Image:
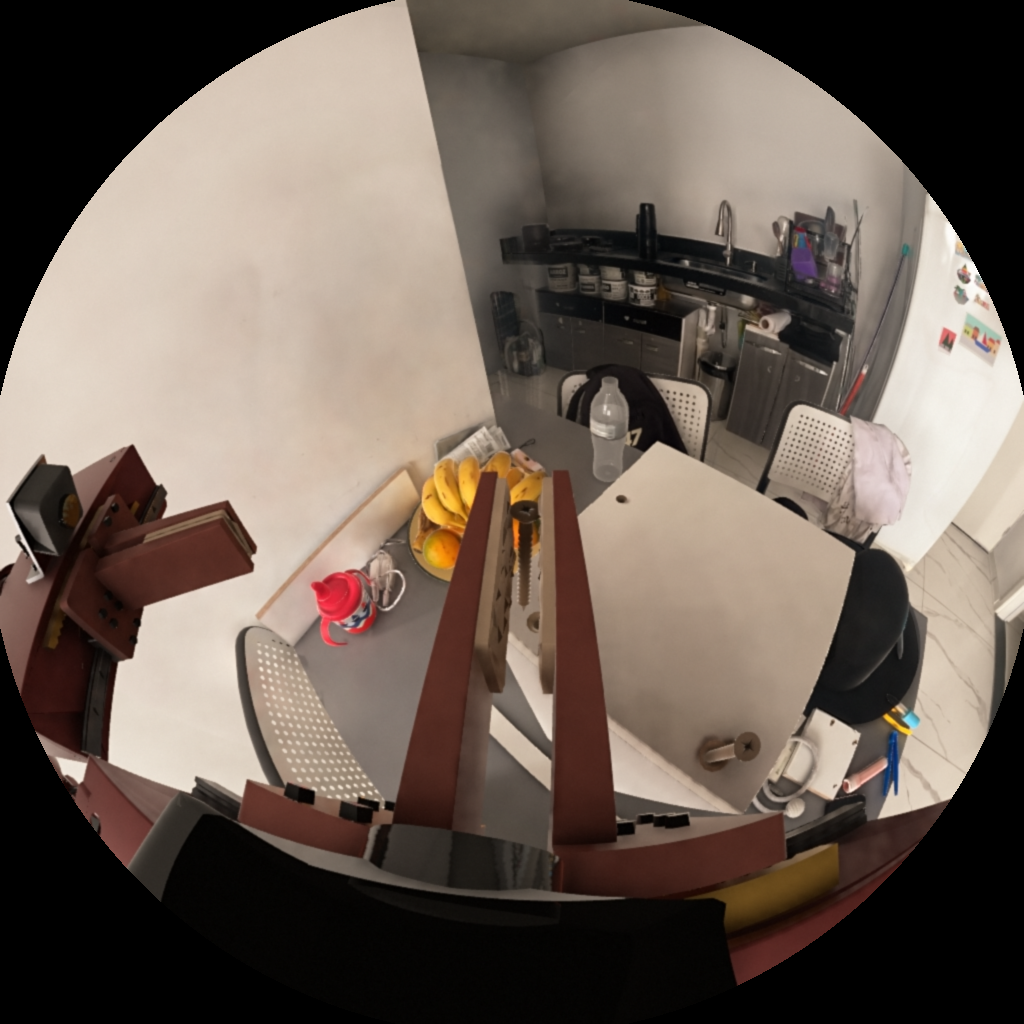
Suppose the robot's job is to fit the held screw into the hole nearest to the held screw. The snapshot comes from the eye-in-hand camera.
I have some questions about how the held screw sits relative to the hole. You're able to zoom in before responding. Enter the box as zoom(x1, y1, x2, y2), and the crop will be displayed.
zoom(470, 540, 600, 670)
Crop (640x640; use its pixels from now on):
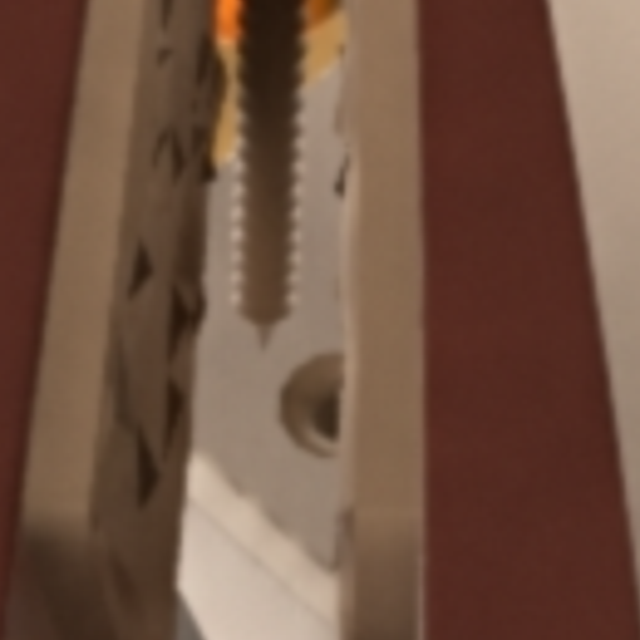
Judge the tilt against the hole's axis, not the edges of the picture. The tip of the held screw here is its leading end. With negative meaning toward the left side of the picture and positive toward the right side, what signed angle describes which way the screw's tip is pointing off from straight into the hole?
-9.5°
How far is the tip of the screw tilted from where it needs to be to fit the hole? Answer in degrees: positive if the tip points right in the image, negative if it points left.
-9.5°
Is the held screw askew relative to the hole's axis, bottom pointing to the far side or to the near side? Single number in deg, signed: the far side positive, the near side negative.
-8.5
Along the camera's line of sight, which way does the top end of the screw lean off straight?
Away from the camera
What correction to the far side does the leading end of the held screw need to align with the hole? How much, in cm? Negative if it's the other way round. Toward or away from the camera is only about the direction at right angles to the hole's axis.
0.17
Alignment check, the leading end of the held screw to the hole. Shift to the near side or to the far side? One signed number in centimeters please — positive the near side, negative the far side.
-0.17
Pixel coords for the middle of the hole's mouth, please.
x=336, y=404
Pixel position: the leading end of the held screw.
x=263, y=351
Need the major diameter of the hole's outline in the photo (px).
100
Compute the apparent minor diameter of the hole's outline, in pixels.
88
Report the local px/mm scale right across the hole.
15.5
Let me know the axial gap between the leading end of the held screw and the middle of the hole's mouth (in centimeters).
1.32
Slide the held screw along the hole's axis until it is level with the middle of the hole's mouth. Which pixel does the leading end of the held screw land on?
x=287, y=440
